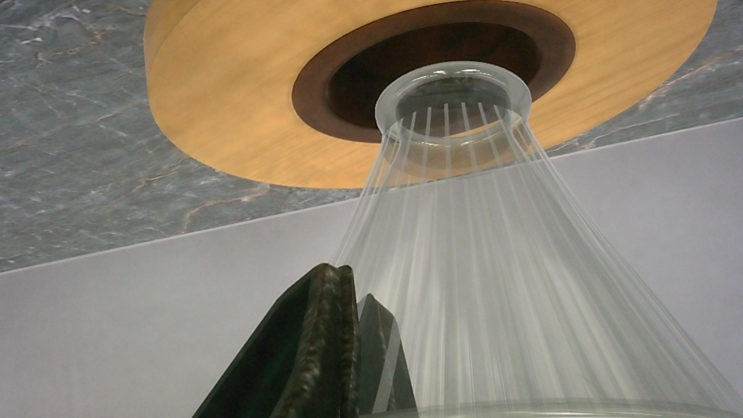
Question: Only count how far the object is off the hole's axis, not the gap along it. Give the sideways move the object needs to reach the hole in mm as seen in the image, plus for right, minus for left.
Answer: -2.9 mm

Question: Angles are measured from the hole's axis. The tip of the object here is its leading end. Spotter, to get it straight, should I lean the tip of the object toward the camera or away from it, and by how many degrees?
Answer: Toward the camera, 8°

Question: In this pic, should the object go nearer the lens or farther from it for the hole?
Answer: Nearer

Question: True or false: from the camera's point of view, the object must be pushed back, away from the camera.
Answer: False

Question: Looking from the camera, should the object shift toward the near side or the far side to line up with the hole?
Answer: Near side

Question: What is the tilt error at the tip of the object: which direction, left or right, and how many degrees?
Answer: Right, 6°

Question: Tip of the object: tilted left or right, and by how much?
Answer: Right by 6°
